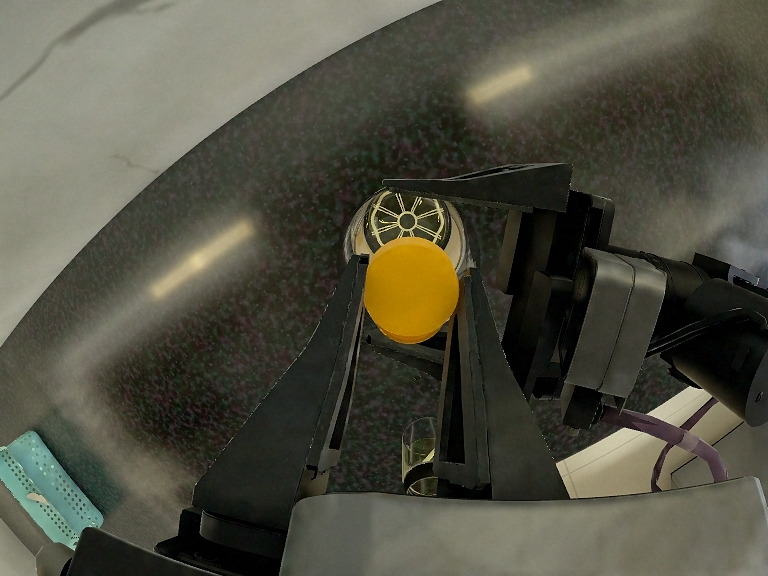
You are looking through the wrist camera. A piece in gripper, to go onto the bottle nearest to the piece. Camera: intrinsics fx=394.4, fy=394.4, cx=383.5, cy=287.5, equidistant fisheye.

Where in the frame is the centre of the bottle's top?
(409, 310)
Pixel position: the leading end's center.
(410, 281)
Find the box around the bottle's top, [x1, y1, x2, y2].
[372, 274, 447, 344]
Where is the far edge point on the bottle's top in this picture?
(411, 344)
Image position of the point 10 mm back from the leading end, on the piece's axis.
(410, 290)
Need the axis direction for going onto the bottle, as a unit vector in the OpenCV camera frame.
[0.05, -0.27, 0.96]
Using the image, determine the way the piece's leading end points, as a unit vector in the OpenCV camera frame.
[0.05, -0.28, 0.96]
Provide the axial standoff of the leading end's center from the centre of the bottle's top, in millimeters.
2.1 mm
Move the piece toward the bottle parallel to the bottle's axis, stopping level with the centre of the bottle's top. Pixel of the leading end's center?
(410, 279)
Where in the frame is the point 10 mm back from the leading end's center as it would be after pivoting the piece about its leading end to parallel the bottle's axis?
(410, 289)
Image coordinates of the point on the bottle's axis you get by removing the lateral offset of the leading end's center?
(410, 312)
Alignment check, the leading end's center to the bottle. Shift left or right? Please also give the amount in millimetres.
left, 0.6 mm
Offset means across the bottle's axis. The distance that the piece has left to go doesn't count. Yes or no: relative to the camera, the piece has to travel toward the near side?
No
